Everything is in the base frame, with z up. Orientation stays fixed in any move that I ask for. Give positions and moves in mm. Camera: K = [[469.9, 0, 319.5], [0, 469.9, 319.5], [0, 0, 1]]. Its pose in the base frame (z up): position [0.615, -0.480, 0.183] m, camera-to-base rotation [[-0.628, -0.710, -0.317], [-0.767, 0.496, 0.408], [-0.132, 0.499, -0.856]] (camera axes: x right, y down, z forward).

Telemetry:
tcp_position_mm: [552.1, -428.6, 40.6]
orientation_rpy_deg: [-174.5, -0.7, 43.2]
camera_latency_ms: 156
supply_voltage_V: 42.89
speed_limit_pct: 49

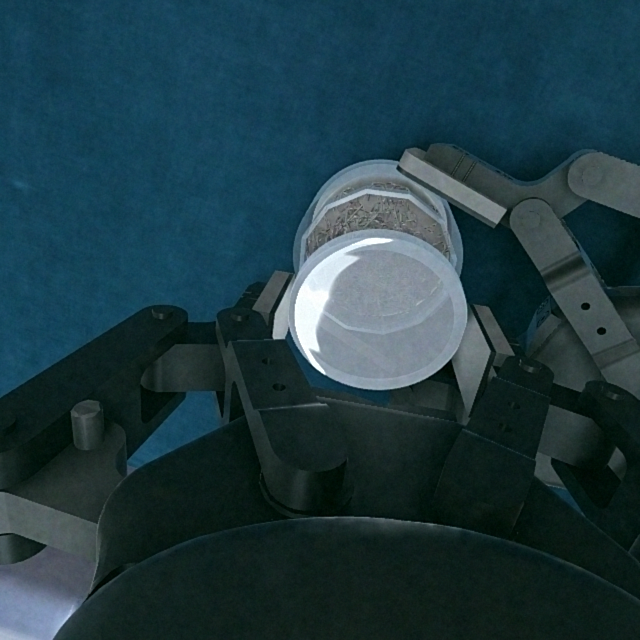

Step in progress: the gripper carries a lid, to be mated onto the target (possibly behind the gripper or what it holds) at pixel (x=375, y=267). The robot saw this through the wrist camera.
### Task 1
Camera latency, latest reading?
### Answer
156 ms
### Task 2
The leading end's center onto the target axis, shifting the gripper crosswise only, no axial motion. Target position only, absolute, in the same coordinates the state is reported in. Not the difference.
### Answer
[564.0, -437.1, 40.6]
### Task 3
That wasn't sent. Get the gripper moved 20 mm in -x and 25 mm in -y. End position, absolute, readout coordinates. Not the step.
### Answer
[532.1, -453.6, 40.6]
